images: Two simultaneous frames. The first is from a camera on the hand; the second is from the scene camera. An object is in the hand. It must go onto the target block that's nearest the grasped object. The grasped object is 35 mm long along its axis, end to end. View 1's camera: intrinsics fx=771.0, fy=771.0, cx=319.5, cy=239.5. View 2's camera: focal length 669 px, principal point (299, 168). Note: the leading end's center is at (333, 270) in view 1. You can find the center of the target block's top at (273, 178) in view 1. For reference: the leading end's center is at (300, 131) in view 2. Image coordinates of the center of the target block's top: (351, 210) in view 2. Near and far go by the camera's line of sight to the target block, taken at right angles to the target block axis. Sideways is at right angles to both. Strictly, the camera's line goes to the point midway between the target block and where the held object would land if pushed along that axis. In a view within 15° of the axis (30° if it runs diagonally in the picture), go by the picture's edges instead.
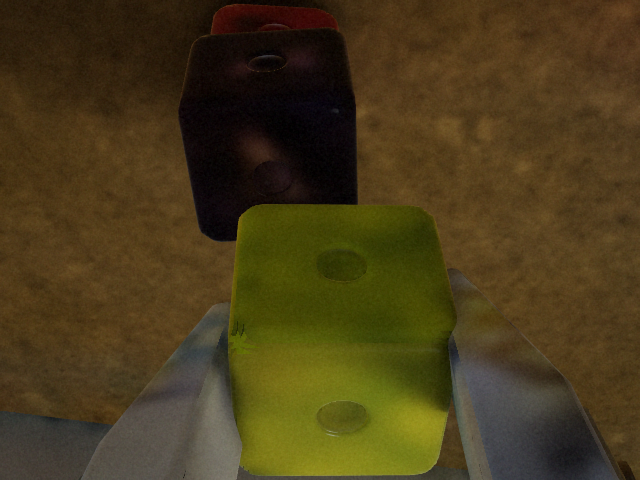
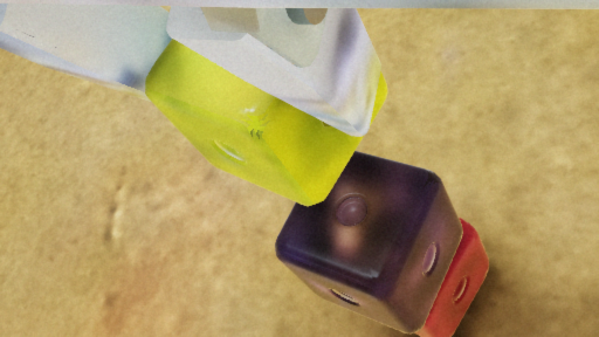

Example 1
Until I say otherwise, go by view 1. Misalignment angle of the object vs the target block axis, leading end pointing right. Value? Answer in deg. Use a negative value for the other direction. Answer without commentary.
1
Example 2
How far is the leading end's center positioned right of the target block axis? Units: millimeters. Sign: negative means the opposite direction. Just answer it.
11.5
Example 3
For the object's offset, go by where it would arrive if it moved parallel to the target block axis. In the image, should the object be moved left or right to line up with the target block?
Left
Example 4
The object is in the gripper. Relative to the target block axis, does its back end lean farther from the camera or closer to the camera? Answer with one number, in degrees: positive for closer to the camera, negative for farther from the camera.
0
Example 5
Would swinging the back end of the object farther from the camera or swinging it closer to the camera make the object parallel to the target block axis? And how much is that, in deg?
0°
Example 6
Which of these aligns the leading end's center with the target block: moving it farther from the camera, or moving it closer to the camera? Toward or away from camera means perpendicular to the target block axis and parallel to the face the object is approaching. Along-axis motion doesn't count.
Closer
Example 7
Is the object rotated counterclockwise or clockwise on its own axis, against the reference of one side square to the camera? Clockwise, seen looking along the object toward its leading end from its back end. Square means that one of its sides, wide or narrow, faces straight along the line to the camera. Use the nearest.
Clockwise
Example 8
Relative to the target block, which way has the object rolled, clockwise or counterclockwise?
Clockwise
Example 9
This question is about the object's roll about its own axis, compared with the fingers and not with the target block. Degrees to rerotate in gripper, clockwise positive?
-12°
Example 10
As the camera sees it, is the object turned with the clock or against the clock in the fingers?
with
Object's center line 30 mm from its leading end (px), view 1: (340, 392)
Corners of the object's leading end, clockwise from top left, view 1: (241, 198), (432, 200), (412, 332), (247, 332)
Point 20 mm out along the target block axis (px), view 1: (272, 239)
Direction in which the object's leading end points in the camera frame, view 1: [-0.03, -0.64, 0.77]
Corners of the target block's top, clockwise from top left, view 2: (325, 141), (438, 170), (381, 292), (268, 249)
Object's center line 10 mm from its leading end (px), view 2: (284, 108)
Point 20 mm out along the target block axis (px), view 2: (323, 172)
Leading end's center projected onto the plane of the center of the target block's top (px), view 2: (329, 172)
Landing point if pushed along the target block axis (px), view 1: (328, 208)
